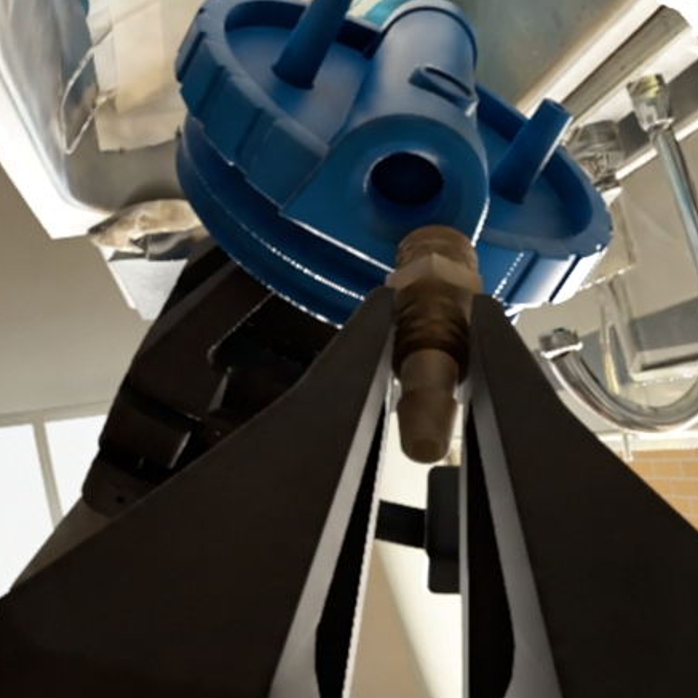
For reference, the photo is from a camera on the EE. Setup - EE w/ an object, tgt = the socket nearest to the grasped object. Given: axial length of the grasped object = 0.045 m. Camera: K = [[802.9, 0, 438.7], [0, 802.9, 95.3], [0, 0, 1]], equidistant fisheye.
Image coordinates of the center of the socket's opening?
(404, 195)
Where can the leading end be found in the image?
(436, 257)
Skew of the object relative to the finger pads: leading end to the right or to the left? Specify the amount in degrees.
0°
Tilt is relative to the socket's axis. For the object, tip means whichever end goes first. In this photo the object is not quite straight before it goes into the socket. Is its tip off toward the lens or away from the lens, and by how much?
Toward the lens, 4°
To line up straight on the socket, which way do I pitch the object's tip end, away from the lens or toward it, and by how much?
Away from the lens, 4°
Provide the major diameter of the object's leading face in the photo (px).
80 px
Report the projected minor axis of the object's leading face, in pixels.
67 px
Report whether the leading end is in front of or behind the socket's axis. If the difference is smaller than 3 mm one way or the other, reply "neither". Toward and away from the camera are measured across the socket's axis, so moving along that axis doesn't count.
Behind
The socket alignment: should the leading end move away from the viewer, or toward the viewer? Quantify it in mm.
Toward, 9.3 mm
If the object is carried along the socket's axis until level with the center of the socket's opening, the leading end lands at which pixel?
(437, 247)
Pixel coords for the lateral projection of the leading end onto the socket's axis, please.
(402, 203)
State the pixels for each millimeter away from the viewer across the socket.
5.5
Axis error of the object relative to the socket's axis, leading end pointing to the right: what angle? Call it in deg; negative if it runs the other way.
0
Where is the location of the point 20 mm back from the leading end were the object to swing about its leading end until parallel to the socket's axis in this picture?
(433, 323)
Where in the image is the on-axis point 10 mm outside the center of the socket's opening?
(400, 221)
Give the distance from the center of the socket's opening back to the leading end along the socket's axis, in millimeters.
3.6 mm
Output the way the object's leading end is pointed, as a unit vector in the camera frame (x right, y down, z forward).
[0.03, -0.35, 0.93]
